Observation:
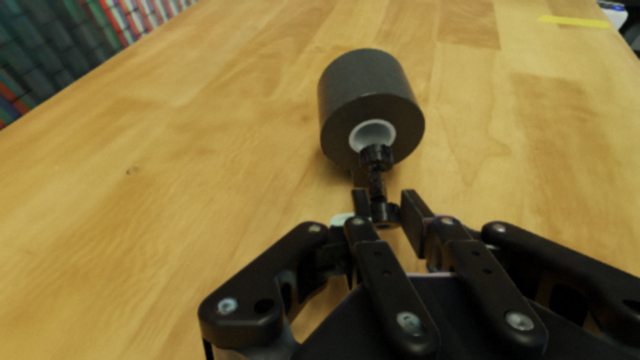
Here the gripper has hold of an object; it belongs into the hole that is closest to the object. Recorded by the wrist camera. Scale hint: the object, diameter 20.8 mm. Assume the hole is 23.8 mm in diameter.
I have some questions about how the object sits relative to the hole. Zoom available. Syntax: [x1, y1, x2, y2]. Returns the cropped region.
[310, 50, 480, 220]
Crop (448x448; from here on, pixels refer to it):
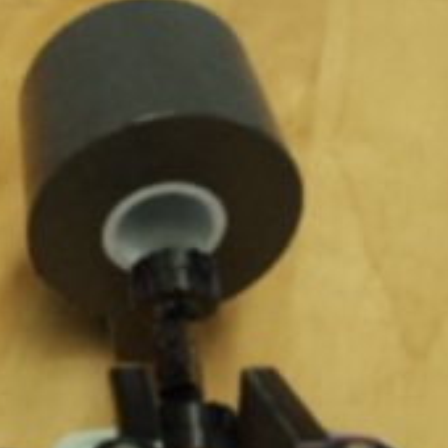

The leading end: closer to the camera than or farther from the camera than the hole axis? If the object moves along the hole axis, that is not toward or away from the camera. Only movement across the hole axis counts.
Farther

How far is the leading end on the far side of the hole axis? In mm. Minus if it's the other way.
7

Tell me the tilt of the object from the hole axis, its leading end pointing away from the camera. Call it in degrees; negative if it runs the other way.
-14

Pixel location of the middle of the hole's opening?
(163, 232)

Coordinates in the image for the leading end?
(172, 268)

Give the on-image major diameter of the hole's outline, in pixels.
102 px

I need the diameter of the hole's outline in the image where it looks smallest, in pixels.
72 px

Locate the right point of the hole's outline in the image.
(213, 218)

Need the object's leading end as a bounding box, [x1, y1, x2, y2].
[128, 245, 216, 289]

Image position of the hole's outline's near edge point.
(154, 194)

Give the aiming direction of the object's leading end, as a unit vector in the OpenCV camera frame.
[-0.01, -0.91, 0.42]

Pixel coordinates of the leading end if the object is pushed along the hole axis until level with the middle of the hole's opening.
(168, 251)

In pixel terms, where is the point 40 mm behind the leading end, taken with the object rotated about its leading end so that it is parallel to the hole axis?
(205, 404)
